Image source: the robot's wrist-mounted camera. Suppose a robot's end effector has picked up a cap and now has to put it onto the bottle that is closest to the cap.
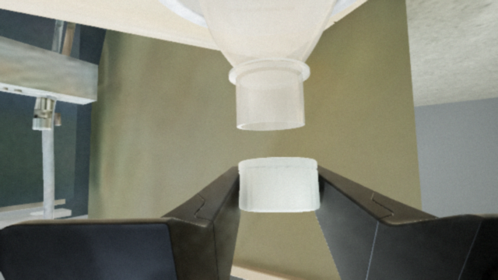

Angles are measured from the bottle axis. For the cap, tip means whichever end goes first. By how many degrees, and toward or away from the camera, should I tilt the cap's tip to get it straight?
8 degrees, toward the camera.

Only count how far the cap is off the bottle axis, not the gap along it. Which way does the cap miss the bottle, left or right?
right

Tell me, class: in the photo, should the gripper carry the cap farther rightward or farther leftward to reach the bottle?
It should carry it farther leftward.

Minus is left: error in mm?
2.1 mm

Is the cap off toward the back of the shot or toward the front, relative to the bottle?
Toward the back

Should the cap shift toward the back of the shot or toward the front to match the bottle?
Toward the front
